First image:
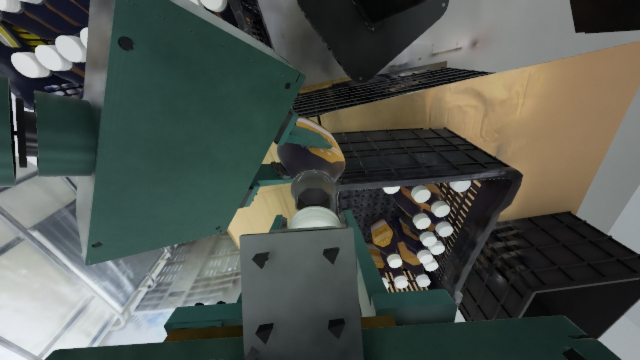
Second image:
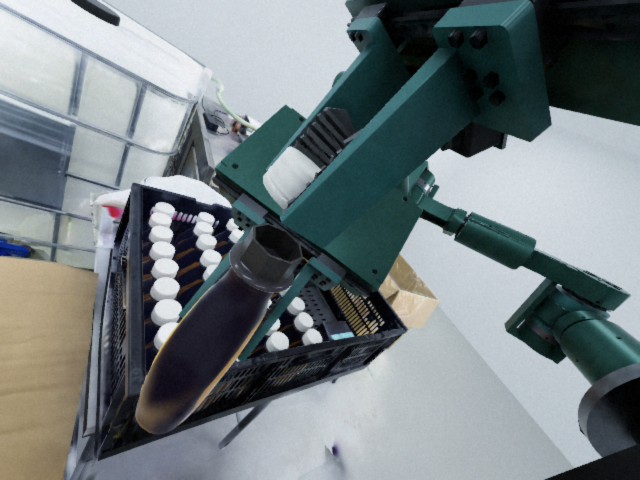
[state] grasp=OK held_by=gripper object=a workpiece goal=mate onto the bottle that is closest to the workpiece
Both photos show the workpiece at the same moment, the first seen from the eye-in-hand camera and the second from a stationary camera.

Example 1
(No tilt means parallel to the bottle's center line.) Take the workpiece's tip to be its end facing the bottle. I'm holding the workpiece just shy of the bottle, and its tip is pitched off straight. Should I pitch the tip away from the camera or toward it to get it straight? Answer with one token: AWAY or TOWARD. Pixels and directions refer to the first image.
TOWARD

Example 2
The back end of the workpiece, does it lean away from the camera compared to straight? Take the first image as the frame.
No

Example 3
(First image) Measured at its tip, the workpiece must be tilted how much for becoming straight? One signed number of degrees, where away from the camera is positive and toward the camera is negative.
-10°

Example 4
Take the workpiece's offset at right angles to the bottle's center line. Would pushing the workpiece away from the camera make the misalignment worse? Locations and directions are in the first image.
Yes

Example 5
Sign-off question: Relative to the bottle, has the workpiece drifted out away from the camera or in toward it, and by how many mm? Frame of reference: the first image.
Out away from the camera, 5 mm
